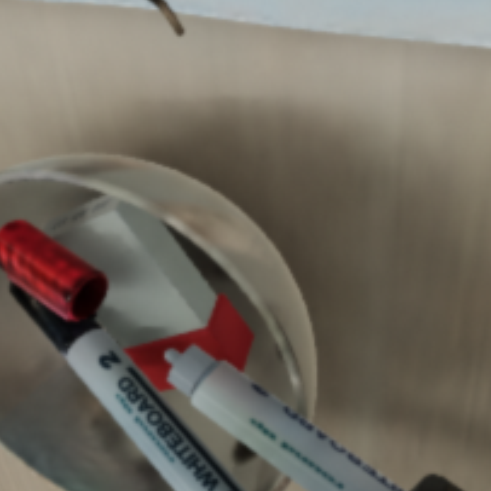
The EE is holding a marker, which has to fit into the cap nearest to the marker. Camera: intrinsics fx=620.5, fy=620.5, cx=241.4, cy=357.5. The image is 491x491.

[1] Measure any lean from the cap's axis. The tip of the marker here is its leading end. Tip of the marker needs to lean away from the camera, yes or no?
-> Yes
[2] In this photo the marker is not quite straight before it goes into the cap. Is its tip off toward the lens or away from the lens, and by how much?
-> Toward the lens, 7.0°
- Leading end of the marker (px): (166,351)
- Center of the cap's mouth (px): (90,297)
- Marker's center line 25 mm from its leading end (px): (246,410)
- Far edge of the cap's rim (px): (100,304)
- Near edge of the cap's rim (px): (79,289)
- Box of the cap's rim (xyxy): [72, 276, 107, 318]
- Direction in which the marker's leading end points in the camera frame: [-0.80, -0.58, 0.17]
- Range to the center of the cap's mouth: 16.9 cm
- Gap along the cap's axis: 26.7 mm
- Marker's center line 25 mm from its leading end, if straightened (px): (246,407)
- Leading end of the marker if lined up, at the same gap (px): (167,351)
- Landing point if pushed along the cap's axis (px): (88,297)
